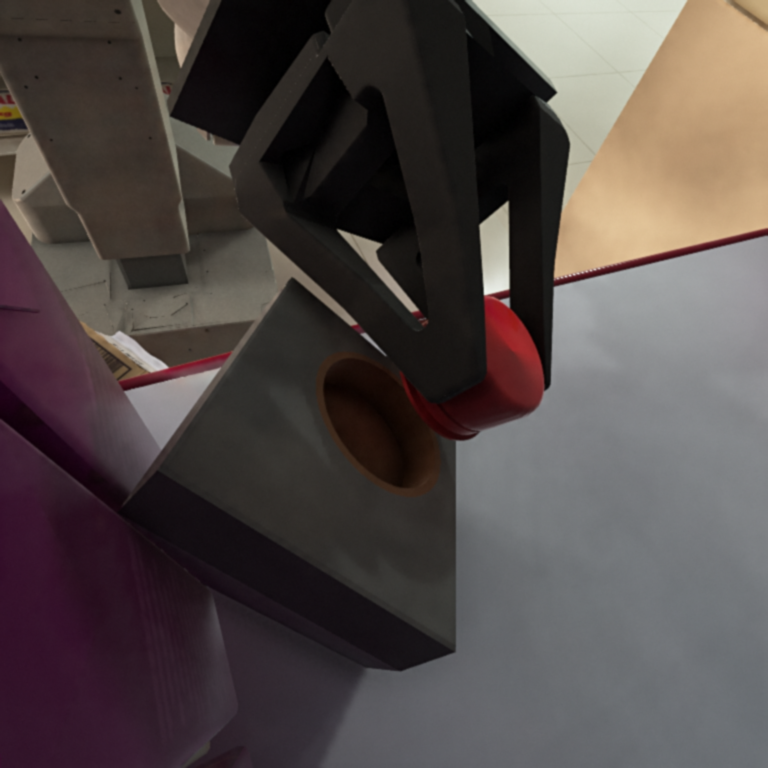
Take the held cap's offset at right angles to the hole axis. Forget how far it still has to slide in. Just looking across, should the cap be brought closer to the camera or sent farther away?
closer
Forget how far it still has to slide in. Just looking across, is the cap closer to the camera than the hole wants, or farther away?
farther away
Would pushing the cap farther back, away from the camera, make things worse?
Yes
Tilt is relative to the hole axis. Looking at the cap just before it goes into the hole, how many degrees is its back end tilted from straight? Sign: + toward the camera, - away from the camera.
+10.8°
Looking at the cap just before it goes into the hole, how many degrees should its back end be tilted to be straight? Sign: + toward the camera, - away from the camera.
-10.8°
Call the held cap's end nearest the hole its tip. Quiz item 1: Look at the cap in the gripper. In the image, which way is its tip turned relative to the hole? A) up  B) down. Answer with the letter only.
A
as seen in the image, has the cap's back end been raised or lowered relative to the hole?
it's been lowered.
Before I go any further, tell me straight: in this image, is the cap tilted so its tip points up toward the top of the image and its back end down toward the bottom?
Yes
